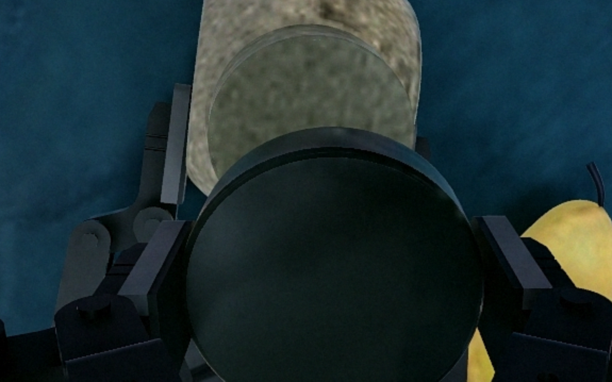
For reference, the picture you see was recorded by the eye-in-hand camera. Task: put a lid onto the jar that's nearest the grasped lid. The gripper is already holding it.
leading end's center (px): [332, 257]
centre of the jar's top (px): [313, 139]
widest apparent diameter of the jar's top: 209 px
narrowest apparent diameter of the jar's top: 196 px
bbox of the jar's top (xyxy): [207, 36, 415, 232]
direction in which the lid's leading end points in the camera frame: [-0.01, -0.31, 0.95]
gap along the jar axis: 0.037 m
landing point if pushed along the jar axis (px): [315, 190]
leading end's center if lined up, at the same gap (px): [329, 197]

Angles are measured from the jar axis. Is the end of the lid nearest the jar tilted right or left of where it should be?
right

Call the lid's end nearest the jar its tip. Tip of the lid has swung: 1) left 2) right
2

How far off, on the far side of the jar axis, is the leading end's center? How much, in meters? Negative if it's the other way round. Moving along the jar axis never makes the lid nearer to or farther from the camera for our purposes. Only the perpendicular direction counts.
0.014

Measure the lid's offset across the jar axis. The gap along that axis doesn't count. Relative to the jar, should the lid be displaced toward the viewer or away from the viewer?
Toward the viewer

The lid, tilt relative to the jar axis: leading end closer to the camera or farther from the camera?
farther

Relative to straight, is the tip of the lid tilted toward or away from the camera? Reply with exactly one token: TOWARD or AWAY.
AWAY
